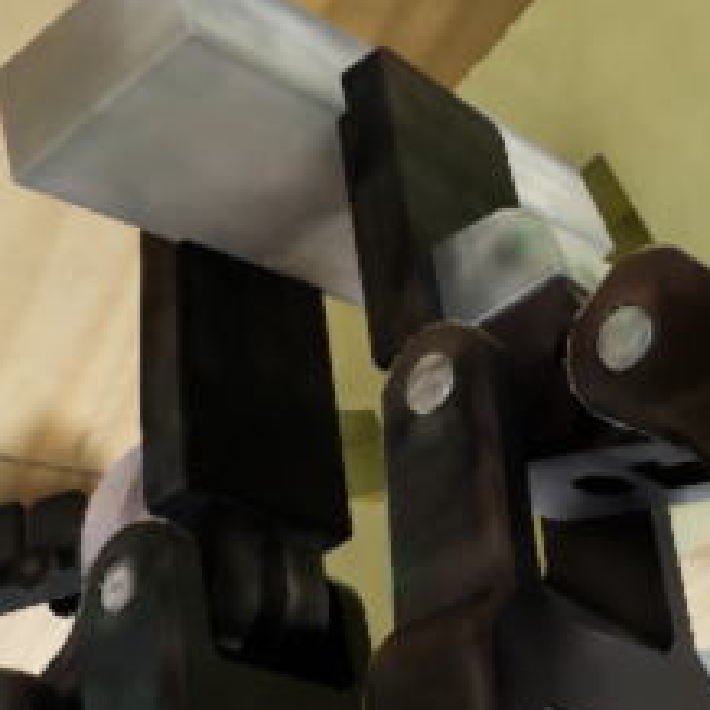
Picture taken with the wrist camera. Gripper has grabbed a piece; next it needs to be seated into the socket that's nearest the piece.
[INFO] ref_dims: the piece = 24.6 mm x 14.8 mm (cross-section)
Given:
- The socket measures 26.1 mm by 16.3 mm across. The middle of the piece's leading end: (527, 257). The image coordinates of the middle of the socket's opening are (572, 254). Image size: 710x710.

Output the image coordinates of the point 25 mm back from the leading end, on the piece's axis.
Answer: (412, 203)
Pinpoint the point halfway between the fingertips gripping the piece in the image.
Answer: (323, 167)
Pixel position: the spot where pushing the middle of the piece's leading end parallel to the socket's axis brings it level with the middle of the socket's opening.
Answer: (560, 252)
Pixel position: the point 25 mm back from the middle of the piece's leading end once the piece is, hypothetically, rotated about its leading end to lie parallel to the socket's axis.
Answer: (388, 279)
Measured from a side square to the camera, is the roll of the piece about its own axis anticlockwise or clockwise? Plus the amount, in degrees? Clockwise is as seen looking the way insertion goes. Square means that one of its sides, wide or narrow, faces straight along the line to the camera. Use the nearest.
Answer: Clockwise, 35 degrees
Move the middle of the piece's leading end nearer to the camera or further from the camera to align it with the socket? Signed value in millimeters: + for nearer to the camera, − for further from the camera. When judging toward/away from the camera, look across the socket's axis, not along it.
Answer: 2
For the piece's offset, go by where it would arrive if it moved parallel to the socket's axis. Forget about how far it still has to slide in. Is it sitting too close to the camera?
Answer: No
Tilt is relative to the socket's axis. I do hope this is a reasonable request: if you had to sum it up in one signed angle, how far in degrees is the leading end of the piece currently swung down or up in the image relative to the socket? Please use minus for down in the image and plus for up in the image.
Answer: -20°
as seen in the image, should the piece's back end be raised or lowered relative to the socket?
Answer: it should be lowered.
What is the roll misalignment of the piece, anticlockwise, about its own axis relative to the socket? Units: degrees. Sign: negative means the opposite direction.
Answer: 2
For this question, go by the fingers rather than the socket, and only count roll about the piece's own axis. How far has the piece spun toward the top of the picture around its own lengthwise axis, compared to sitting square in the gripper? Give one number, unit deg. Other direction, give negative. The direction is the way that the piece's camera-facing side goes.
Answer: 4
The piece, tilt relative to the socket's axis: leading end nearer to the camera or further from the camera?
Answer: Further
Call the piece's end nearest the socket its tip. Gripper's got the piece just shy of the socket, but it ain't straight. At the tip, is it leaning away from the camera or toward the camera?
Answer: Away
